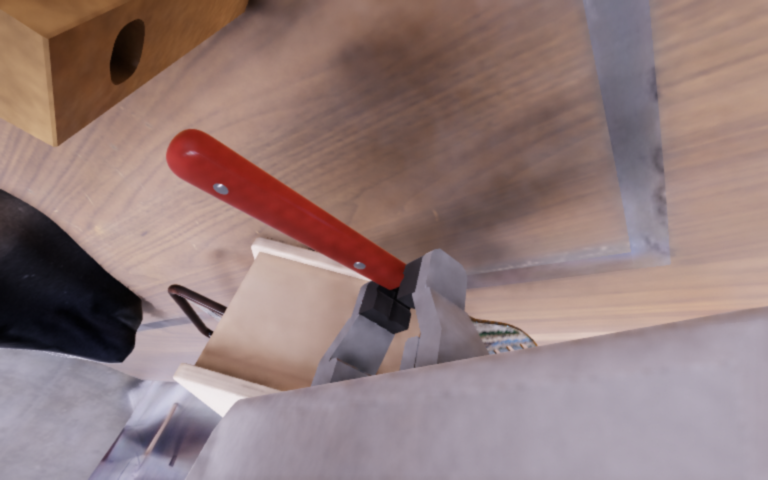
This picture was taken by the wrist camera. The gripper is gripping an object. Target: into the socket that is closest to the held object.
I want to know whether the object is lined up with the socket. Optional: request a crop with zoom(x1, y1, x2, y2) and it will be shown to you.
zoom(0, 0, 380, 380)
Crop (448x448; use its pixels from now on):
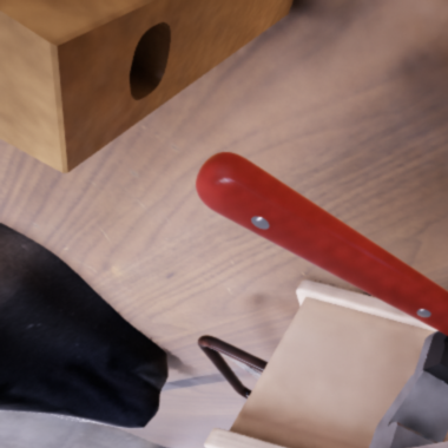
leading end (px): (201, 168)
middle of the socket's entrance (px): (150, 63)
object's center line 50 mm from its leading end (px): (380, 277)
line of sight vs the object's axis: 81°
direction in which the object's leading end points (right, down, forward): [-0.76, -0.50, -0.42]

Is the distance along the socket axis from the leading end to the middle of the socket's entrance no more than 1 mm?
no
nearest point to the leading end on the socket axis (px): (228, 117)
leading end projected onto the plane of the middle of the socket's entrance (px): (124, 120)

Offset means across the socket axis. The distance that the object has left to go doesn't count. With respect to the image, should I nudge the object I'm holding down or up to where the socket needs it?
up

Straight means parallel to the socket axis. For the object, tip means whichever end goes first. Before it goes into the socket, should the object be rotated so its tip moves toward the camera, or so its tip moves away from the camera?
It should be rotated so its tip moves away from the camera.

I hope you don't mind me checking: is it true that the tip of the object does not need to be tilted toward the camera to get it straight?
Yes

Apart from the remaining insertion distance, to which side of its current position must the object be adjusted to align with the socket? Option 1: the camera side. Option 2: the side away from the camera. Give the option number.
1
